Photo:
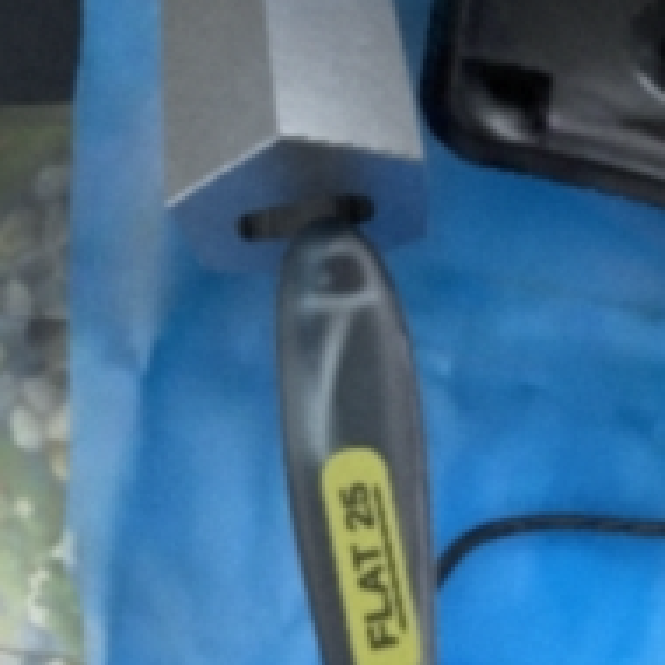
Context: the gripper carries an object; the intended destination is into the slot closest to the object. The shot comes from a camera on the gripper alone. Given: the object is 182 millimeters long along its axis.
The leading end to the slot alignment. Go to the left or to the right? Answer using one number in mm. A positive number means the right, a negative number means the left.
-2.8
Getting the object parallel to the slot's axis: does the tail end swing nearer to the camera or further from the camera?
Nearer
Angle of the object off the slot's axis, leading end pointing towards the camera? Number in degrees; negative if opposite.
3
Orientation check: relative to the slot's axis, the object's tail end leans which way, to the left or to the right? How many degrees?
0°
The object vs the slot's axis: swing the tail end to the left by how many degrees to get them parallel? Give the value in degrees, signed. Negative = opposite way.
0
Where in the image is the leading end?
[324, 219]
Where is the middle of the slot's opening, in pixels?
[305, 218]
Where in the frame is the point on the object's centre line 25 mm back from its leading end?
[343, 363]
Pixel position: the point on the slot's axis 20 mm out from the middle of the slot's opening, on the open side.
[318, 328]
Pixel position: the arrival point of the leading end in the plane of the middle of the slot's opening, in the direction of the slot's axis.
[323, 216]
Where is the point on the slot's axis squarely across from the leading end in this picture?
[305, 221]
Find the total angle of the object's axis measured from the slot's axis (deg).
3°
